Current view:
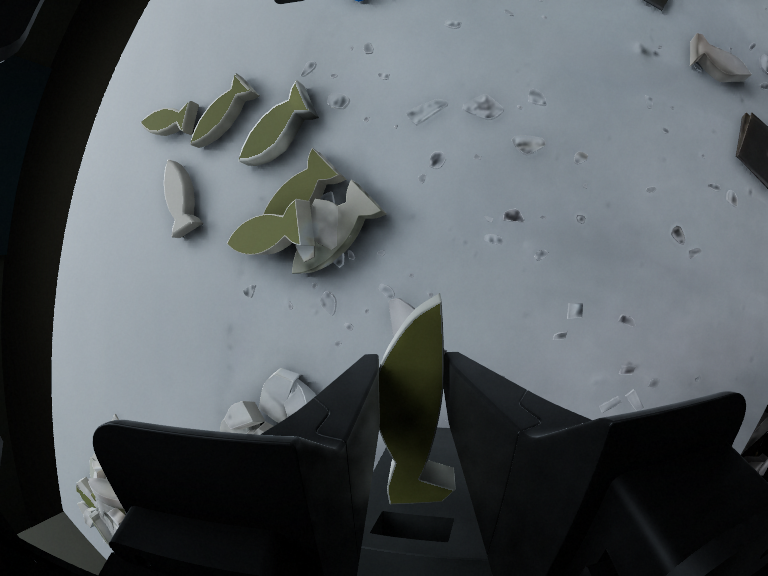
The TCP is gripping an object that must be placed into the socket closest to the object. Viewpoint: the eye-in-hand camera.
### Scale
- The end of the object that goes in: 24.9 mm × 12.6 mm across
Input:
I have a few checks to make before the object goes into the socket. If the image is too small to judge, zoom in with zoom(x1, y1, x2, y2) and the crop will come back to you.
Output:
zoom(220, 156, 640, 576)
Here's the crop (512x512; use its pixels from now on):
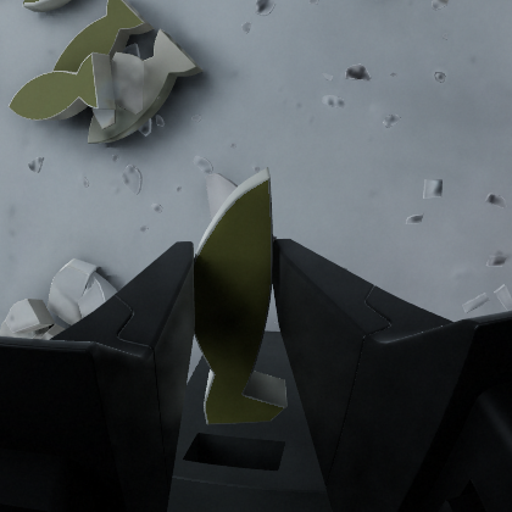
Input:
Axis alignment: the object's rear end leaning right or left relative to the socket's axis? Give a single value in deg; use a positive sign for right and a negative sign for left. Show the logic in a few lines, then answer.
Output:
Leading end at [239, 411]
50 mm back along its center line: [242, 226]
If it were straight, that would be at [245, 224]
The difference has a component of 2.3 px left
At about 4.39 px/mm, that's 2.3 / 4.39 = 0.5 mm
Its rear end leans asin(0.5 / 50) = 1° that way, so its leading end points right
=> -1
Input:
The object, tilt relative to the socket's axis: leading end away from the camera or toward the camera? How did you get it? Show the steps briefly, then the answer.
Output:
If it were straight, the object would be seen about 57° from end-on
It's seen about 54° from end-on
Its rear end leans 57 - 54 = 3° toward the camera, so its leading end points away from the camera
=> away
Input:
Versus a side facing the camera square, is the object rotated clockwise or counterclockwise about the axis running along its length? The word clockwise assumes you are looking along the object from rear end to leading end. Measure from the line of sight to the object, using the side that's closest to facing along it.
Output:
counterclockwise
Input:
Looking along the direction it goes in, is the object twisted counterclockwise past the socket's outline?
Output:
Yes.
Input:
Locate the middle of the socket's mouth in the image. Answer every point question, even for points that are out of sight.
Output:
[235, 451]
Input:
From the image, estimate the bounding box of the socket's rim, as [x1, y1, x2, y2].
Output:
[182, 432, 285, 471]
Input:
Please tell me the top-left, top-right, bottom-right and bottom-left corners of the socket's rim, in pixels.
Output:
[195, 432], [285, 441], [281, 471], [182, 460]
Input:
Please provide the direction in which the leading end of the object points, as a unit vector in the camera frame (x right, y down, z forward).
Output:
[0.01, 1.00, 0.08]
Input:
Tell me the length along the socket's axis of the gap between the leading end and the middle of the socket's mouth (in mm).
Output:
14.1 mm
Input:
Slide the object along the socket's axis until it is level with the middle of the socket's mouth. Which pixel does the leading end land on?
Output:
[237, 452]
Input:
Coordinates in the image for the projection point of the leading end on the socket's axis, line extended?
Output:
[237, 410]
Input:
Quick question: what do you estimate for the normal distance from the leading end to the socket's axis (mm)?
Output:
0.6 mm
